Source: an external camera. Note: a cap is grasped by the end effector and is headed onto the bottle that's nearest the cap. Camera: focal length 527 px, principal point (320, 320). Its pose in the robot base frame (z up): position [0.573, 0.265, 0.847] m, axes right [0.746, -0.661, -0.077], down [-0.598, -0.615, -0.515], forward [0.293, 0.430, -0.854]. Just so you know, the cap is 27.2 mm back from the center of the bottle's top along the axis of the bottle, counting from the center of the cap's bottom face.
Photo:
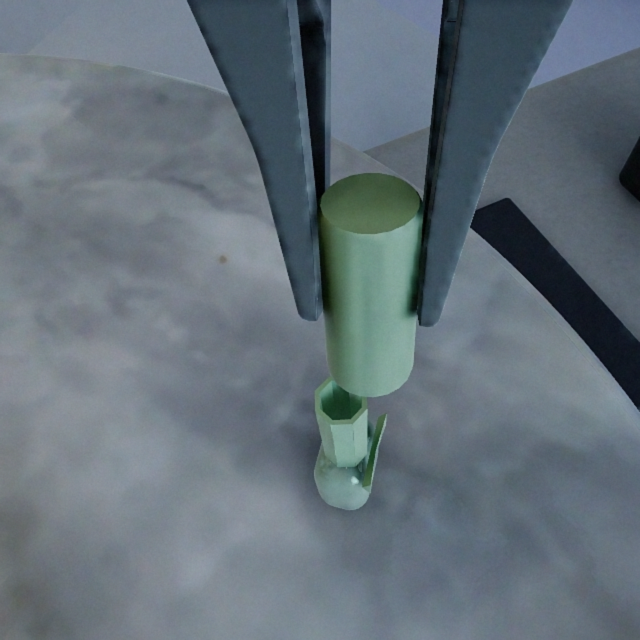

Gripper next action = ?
Swing the cap's upper end 9° toward the viewer, pivoting on its leading end. Move the cap 0.0081 m to the left and 0.0017 m away from the viewer. Then guide it straight on.
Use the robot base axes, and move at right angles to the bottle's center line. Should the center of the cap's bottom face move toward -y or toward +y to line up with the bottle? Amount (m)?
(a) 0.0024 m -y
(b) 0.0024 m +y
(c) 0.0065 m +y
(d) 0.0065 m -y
c
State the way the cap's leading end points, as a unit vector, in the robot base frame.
[-0.11, -0.12, -0.99]
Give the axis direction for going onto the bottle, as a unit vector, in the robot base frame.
[0.00, 0.00, -1.00]
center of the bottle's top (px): (340, 399)
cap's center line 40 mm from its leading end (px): (369, 232)
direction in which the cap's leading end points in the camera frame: [0.07, 0.65, 0.76]
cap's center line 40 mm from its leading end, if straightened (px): (370, 259)
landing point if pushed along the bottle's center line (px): (369, 403)
